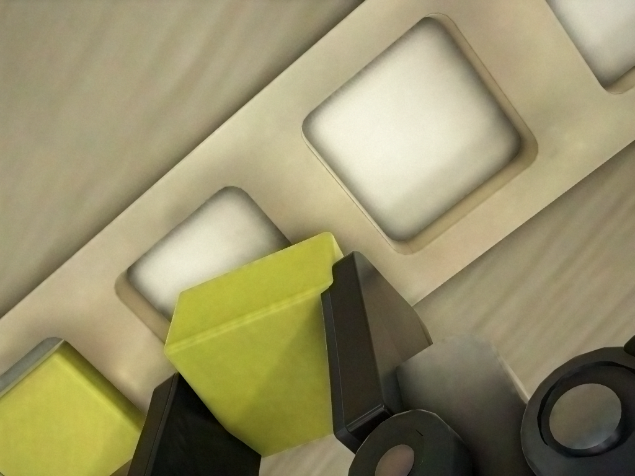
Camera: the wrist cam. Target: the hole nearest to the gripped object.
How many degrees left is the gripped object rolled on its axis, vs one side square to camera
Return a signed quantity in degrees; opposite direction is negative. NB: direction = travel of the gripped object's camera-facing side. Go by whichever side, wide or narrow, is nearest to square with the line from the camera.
26
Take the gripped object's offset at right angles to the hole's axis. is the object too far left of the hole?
no
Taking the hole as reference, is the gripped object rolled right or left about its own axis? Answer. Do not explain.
Right
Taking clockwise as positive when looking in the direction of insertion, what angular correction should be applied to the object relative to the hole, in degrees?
-14°
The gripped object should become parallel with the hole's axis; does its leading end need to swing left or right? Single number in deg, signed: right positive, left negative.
3
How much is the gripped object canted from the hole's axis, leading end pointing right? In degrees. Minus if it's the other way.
-3
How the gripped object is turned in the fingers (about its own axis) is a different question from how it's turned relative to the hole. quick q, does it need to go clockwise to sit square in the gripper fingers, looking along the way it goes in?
no
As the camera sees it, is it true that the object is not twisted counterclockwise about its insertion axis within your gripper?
Yes
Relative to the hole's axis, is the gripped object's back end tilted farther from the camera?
Yes
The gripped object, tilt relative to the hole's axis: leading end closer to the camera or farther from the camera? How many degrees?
Closer, 13°
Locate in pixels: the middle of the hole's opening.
(227, 296)
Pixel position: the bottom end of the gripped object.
(289, 320)
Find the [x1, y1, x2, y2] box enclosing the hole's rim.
[104, 177, 347, 402]
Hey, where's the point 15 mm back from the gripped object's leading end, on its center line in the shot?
(288, 376)
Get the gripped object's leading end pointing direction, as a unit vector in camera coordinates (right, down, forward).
[-0.04, -0.51, 0.86]
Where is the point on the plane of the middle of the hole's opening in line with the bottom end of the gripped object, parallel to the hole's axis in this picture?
(290, 296)
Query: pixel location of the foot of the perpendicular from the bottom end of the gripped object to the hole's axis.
(220, 320)
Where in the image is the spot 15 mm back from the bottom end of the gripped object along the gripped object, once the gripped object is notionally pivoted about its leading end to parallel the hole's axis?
(287, 358)
